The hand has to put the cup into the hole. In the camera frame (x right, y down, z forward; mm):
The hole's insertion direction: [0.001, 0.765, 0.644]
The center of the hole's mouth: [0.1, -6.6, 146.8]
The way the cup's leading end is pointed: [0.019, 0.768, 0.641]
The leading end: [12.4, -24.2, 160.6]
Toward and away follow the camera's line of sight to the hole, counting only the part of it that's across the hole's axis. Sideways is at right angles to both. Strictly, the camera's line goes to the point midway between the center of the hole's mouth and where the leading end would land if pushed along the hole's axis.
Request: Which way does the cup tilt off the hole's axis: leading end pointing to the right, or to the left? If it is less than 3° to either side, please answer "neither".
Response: neither
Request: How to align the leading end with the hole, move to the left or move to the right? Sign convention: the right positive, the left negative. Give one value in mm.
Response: -11.2
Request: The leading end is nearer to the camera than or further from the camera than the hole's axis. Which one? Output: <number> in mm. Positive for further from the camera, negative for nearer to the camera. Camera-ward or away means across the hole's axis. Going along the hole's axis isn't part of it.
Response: +22.4
